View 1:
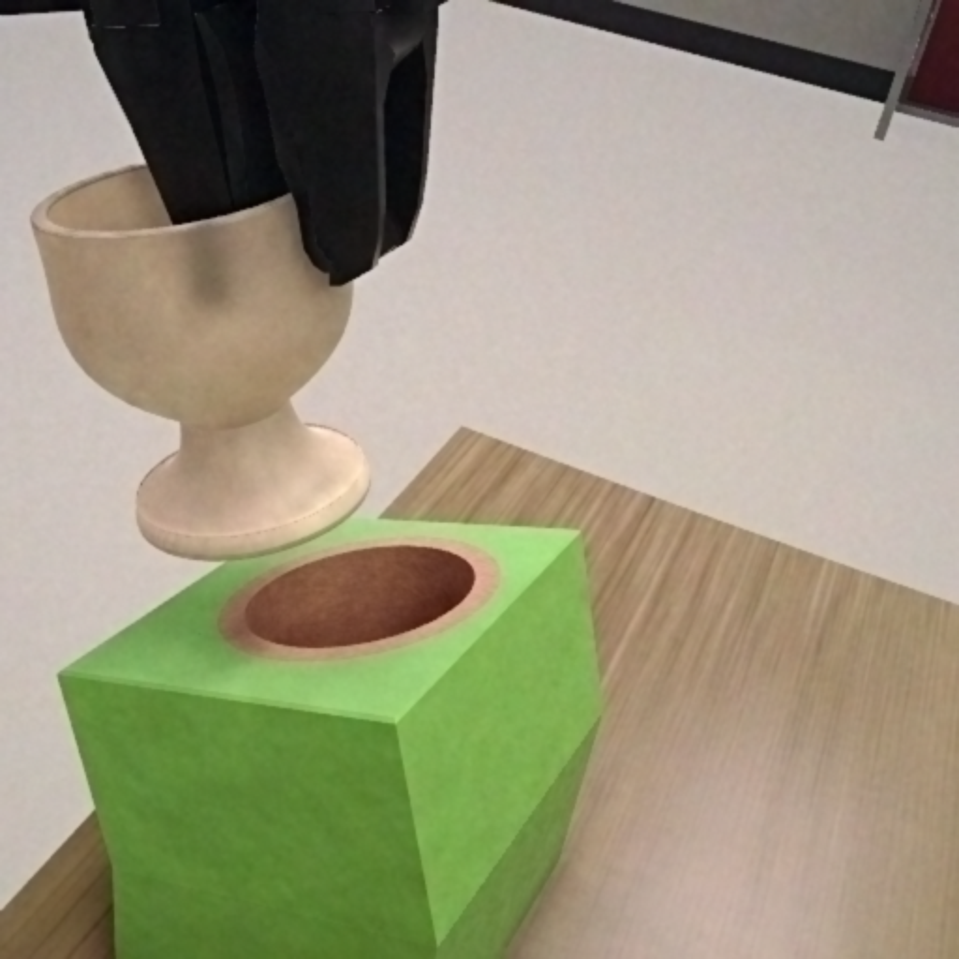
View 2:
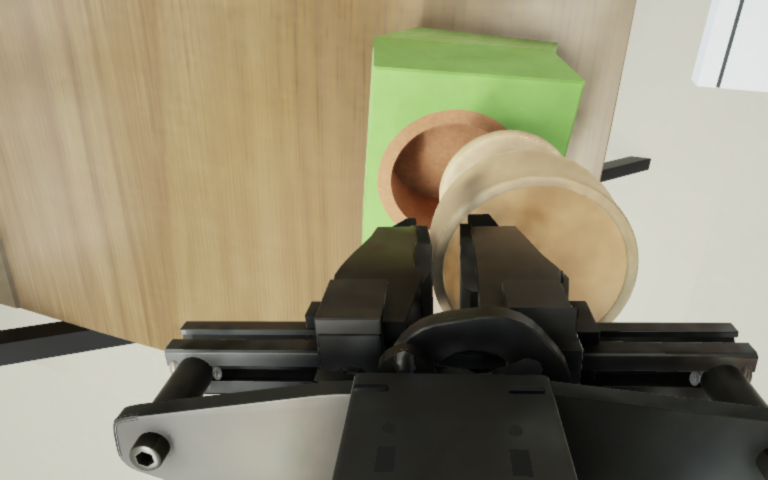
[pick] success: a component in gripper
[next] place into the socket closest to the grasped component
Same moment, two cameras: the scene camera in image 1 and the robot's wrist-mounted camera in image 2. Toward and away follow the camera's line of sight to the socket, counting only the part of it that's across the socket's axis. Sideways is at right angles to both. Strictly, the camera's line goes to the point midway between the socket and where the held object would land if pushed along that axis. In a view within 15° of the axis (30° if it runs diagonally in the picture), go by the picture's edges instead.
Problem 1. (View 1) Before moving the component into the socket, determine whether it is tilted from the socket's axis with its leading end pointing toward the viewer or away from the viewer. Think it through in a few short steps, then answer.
If it were straight, the component would be seen about 72° from end-on
It's seen about 62° from end-on
Its rear end leans 72 - 62 = 10° toward the viewer, so its leading end points away from the viewer
=> away
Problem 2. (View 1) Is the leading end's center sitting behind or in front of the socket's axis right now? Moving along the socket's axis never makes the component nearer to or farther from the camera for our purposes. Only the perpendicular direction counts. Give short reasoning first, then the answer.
View 1: leading end at (255, 496), socket at (360, 592)
View 2: leading end at (504, 194), socket at (451, 180)
Let g be the gap along the axis, d the offset away from view 1's camera, and s the offset to the right in view 1
s ≈ -15.0 mm
In view 1 it looks 20.5 mm out along the axis: 0.92 g + 0.4 d + 0.01 s = 20.5
In view 2 it looks 8.7 mm out along the axis: 0.46 g + 0.85 d + 0.27 s = 8.7
Solving: g = 20.8 mm, d = 3.7 mm
=> behind
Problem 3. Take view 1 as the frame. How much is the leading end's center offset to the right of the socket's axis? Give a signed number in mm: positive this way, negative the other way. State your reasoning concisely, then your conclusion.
Leading end at (255, 496), socket at (360, 592)
Gap along the axis ≈ 21.0 mm
Pushed straight in, it lands at (278, 602)
Its miss has a component of 81.9 px to the left
Scale that way ≈ 5.46 px/mm
Offset = 81.9 / 5.46 = 15.0 mm
=> -15.0
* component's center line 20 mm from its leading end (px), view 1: (232, 396)
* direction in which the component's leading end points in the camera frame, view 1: [0.11, 0.86, 0.49]
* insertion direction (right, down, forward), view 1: [0.14, 0.94, 0.32]
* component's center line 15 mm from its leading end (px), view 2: (510, 210)
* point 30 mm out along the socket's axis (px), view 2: (462, 223)
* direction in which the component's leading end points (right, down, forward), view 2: [0.08, -0.40, 0.91]
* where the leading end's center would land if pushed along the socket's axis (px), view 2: (492, 166)
